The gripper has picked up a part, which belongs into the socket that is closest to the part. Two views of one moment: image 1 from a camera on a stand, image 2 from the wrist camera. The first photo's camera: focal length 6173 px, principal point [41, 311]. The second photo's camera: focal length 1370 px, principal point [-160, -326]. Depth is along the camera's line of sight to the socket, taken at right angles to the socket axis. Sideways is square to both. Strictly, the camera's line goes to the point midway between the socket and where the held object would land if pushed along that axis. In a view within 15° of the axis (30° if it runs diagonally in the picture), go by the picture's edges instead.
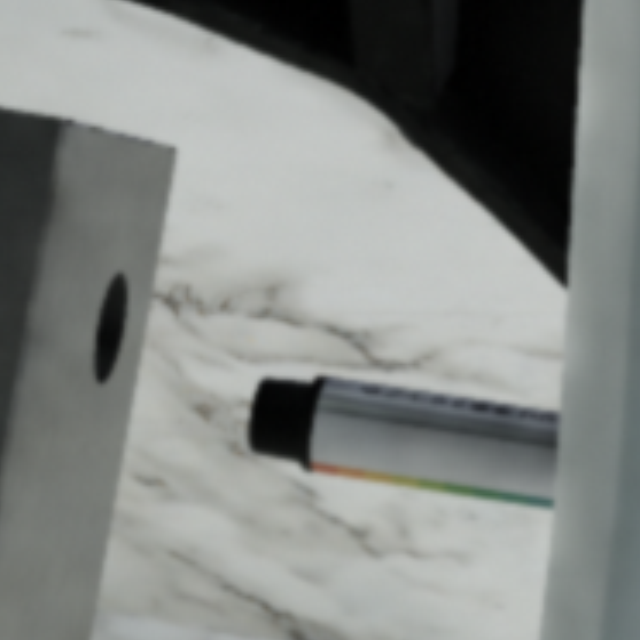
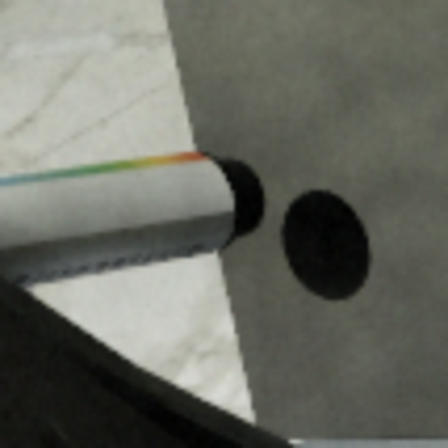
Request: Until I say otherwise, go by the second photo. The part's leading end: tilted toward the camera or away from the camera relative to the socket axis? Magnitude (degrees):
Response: 0°
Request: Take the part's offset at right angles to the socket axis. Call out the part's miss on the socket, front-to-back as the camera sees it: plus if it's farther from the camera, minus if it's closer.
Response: -3.2 mm
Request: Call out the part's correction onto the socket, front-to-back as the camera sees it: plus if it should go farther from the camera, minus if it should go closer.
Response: +3.2 mm
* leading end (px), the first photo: [257, 415]
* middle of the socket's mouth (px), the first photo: [110, 328]
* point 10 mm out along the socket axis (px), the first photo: [195, 343]
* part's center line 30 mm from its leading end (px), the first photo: [518, 455]
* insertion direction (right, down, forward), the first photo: [-0.95, -0.17, 0.24]
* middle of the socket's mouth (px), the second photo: [324, 244]
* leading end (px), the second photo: [236, 195]
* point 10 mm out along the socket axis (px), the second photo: [276, 252]
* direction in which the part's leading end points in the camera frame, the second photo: [0.80, 0.13, 0.59]
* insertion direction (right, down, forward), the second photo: [0.80, 0.15, 0.58]
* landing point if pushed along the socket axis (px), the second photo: [332, 185]
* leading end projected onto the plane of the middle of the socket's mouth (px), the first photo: [93, 385]
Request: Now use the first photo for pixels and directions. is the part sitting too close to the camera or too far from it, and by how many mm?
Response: too close to the camera, 3.2 mm
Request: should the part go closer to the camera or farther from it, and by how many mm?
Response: farther from the camera, 3.2 mm
